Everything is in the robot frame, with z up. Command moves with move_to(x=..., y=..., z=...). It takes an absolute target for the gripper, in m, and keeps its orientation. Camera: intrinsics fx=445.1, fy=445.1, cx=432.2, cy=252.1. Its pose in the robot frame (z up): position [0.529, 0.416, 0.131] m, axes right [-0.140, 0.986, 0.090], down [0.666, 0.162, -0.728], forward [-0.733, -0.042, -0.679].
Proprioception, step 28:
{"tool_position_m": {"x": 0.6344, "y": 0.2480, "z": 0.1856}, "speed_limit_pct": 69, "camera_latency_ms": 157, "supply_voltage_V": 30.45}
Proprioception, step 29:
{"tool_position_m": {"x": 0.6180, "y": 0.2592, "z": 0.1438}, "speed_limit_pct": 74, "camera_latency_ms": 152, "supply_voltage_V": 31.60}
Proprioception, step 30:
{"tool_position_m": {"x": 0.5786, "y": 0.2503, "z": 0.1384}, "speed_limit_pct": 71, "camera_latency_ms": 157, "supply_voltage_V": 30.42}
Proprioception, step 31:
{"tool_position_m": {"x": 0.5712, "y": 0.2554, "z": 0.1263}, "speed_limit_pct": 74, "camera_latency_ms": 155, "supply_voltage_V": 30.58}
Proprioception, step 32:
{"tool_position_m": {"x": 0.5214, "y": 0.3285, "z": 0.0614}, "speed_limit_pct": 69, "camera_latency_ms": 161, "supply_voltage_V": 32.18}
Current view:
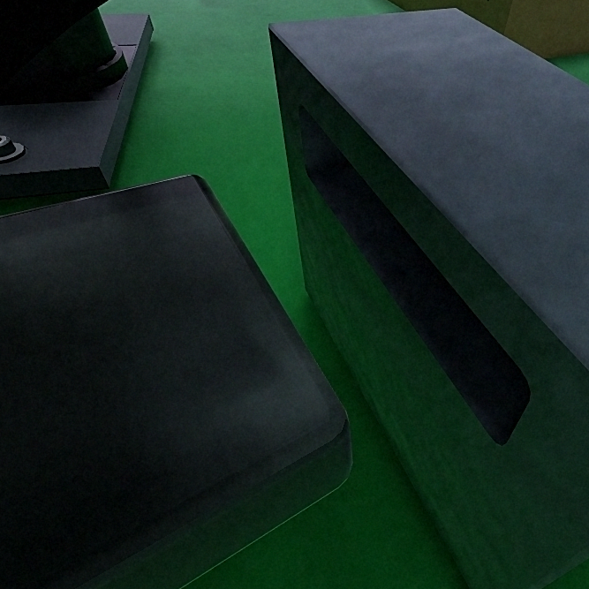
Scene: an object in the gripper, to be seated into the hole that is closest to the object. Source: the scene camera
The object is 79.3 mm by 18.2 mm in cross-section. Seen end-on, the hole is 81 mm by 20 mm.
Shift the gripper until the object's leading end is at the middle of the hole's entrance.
move_to(x=0.5157, y=0.3507, z=0.0748)

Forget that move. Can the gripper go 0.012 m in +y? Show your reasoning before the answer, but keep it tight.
Now at {"x": 0.5214, "y": 0.3285, "z": 0.0614}
Move by {"x": 0.0000, "y": 0.0120, "z": 0.0000}
x: 0.5214 + 0.0000 = 0.5214
y: 0.3285 + 0.0120 = 0.3405
z: 0.0614 + 0.0000 = 0.0614
Final answer: move_to(x=0.5214, y=0.3405, z=0.0614)
